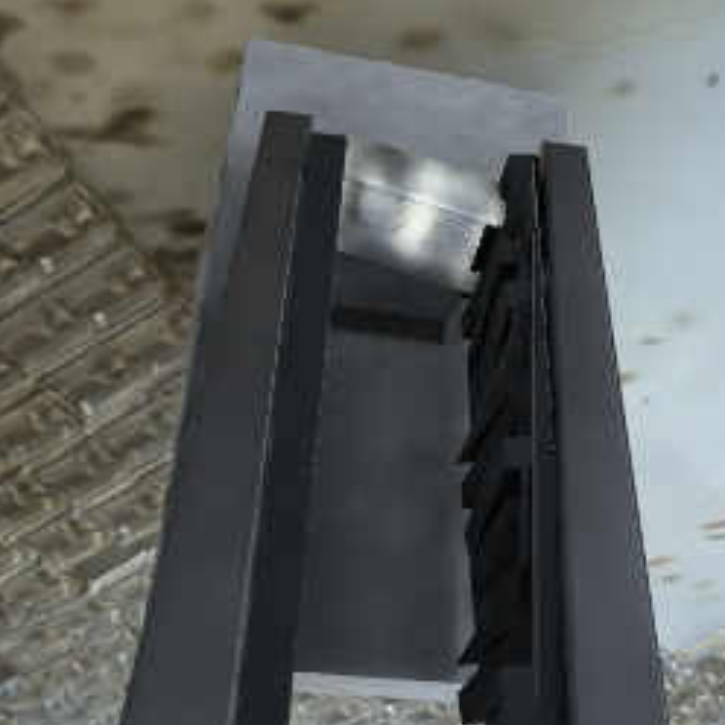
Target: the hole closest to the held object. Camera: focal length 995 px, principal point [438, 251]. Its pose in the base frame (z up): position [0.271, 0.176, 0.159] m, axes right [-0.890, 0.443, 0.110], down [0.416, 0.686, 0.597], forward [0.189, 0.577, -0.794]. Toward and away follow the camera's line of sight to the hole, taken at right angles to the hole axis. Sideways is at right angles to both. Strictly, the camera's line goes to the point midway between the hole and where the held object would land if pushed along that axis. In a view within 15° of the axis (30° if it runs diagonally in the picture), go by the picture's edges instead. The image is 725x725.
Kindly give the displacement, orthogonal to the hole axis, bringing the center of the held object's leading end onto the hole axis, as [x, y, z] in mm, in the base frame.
[0.2, 0.3, 0.7]

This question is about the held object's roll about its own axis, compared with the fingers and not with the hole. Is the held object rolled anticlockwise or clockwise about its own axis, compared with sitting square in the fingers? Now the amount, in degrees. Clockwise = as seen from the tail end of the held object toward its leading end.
Clockwise, 15 degrees

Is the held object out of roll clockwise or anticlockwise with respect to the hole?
Clockwise

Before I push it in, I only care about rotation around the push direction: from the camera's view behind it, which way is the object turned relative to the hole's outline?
Clockwise

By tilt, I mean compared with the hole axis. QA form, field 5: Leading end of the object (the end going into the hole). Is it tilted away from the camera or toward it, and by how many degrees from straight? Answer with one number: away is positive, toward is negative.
-3°

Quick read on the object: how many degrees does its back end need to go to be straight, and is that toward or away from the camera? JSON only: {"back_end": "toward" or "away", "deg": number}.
{"back_end": "toward", "deg": 3}

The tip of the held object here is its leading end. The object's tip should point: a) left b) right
a

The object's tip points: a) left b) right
b

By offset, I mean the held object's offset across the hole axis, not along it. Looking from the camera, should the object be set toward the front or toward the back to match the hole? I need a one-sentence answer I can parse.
It should be set toward the front.

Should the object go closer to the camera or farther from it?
Closer

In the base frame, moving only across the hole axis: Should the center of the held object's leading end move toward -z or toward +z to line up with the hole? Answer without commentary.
+z

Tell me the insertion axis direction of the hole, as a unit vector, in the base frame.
[0.56, 0.70, -0.44]

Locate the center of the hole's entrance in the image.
[382, 307]

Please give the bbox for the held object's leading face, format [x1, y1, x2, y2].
[318, 211, 488, 300]

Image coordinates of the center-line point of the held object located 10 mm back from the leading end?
[417, 193]

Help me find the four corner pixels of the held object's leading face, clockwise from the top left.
[334, 211], [488, 262], [476, 300], [318, 247]

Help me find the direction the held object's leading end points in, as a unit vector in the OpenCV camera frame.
[-0.14, 0.54, 0.83]

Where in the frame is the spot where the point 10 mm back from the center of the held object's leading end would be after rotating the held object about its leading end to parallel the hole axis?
[428, 204]

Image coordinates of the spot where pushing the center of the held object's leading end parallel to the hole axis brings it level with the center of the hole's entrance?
[382, 301]
